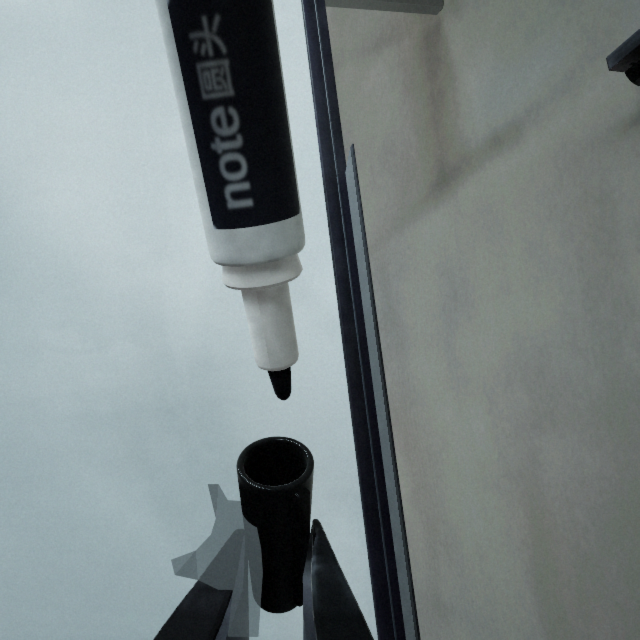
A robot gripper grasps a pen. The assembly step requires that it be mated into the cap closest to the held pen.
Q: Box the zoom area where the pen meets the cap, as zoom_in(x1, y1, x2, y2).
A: zoom_in(110, 220, 460, 570)
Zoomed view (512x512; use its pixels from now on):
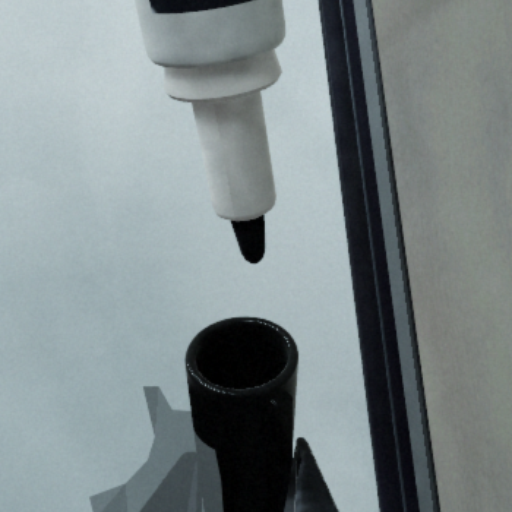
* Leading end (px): (255, 262)
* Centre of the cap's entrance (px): (241, 352)
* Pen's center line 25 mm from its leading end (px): (219, 60)
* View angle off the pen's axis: 59.9°
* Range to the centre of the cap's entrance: 10.1 cm
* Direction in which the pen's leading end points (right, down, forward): [0.12, 0.92, 0.38]
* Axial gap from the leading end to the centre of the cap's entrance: 14 mm
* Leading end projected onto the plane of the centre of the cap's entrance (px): (256, 349)
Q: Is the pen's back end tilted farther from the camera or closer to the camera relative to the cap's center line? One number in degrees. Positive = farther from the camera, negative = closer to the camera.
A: 6.1
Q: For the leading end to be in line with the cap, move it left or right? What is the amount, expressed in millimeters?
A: Left, 2 mm
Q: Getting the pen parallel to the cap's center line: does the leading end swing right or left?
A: Left
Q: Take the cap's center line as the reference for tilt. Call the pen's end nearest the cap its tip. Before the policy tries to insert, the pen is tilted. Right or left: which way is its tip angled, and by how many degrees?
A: Right, 8.1 degrees
